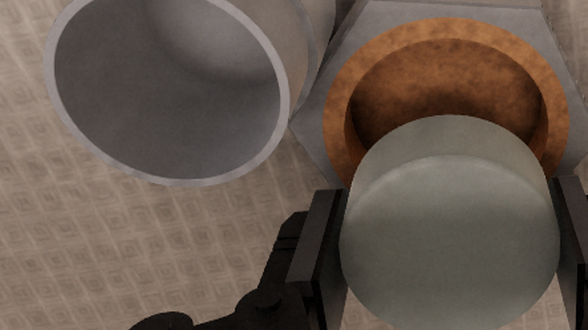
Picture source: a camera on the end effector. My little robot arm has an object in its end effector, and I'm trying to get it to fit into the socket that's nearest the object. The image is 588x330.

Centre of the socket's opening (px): (447, 132)
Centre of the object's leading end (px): (449, 203)
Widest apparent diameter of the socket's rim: 204 px
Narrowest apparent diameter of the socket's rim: 175 px
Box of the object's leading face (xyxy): [350, 114, 547, 281]
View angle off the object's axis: 33°
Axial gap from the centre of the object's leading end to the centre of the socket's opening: 8.3 mm
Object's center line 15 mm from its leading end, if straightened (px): (451, 240)

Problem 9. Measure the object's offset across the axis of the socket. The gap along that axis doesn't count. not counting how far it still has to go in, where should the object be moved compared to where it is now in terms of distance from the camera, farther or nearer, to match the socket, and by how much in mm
nearer, 16.5 mm

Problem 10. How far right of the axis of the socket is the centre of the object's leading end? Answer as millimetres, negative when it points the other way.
0.1

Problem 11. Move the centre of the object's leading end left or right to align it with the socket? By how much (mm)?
0.1 mm left

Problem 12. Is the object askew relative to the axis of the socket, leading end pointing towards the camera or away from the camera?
Away

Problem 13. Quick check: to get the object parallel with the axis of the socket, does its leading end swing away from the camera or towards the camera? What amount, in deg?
4° towards
